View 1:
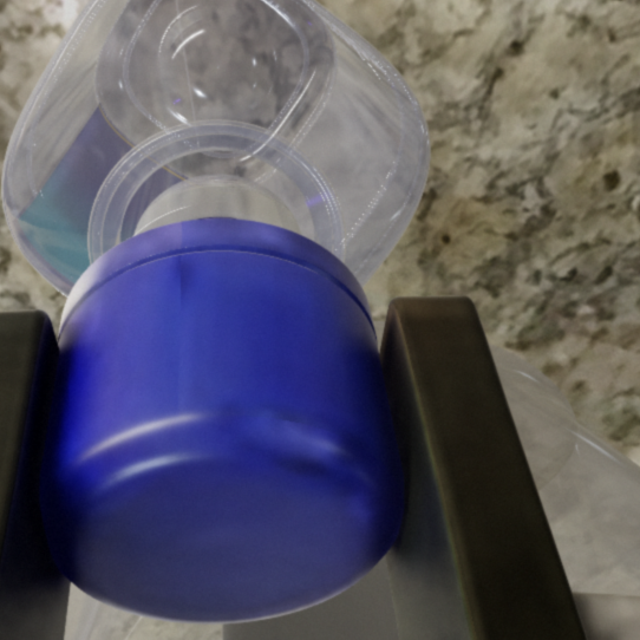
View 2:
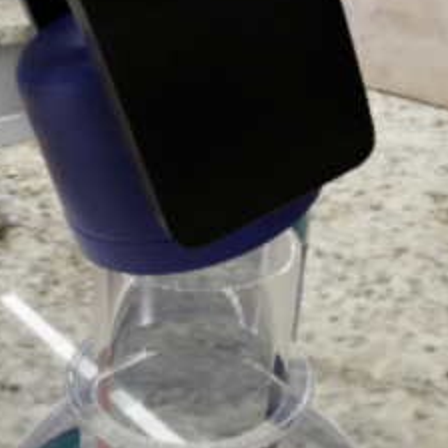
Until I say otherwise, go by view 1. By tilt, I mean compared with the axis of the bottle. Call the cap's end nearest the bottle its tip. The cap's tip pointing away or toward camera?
toward

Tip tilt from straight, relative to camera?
18° toward the camera.
